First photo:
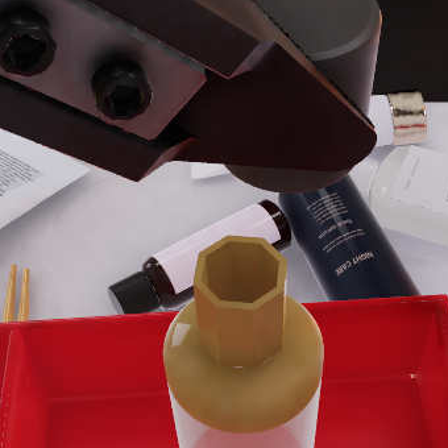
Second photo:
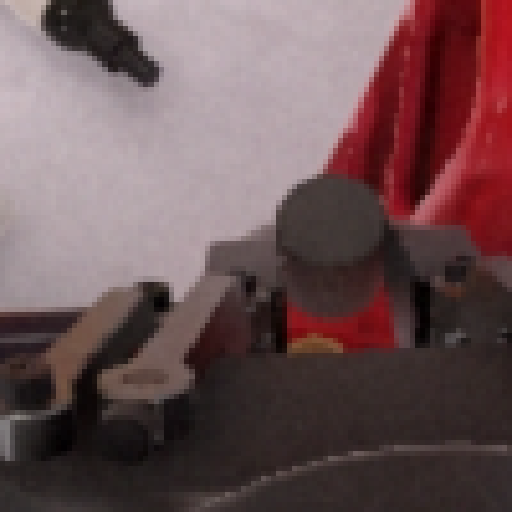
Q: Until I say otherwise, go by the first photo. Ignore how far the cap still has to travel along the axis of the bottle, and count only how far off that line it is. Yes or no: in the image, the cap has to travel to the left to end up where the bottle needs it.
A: Yes

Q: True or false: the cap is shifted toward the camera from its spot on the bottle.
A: True

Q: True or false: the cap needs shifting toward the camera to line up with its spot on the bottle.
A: False
